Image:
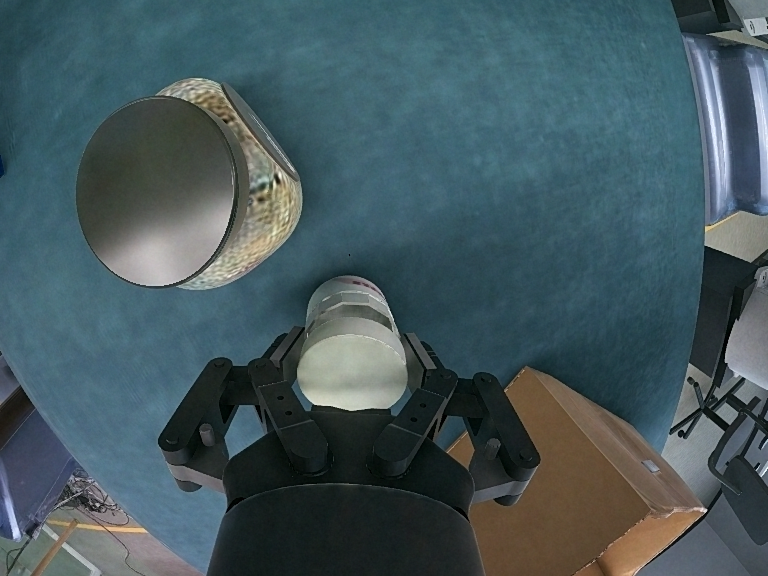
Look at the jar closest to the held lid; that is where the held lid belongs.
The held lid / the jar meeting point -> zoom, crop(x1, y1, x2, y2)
crop(250, 250, 450, 450)
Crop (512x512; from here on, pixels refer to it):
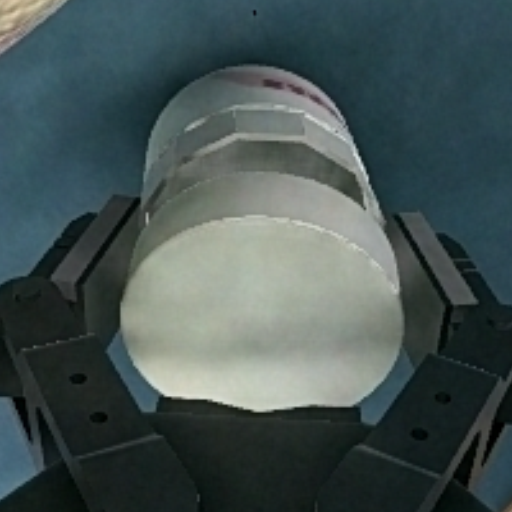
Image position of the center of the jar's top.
[261, 247]
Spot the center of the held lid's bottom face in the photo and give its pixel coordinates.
[264, 282]
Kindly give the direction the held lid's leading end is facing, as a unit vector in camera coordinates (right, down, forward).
[-0.04, -0.46, 0.89]
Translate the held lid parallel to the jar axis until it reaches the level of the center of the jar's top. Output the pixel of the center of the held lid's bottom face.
[261, 265]
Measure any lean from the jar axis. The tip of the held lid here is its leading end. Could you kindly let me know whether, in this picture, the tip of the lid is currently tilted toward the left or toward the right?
The tip is tilted toward the right.
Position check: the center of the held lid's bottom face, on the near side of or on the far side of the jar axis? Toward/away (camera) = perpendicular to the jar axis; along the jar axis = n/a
far side
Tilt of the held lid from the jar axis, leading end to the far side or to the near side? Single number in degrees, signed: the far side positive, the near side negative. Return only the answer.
-7
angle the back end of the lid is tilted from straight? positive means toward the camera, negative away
-7°
